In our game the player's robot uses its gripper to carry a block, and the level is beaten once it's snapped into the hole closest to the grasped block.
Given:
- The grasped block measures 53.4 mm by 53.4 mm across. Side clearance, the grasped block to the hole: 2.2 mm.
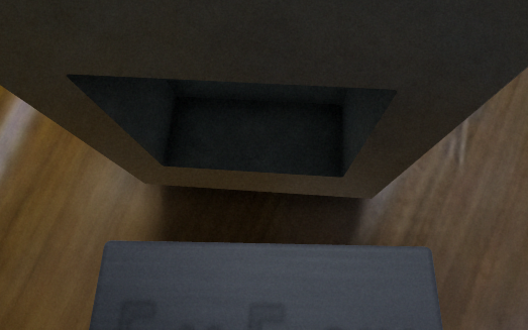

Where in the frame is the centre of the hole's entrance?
[242, 140]

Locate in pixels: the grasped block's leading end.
[268, 252]

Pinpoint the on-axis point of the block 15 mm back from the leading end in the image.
[267, 326]

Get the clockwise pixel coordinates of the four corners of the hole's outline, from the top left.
[63, 73], [398, 89], [342, 177], [162, 166]

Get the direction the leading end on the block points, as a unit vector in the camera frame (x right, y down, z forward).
[0.02, -0.93, 0.38]

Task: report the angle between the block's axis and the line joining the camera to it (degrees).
87°

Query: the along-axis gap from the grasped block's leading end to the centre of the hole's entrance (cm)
2.52 cm

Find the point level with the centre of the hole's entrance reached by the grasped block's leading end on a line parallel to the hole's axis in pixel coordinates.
[275, 148]

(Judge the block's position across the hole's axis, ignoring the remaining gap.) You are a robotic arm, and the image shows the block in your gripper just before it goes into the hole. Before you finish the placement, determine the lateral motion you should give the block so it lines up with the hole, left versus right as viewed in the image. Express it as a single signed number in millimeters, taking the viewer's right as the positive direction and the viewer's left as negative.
-8.4 mm

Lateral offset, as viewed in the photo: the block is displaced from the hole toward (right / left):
Right

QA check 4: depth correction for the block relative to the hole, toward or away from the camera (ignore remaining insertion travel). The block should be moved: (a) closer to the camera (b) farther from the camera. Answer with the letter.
a

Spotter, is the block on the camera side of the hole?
No

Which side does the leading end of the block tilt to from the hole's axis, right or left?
left
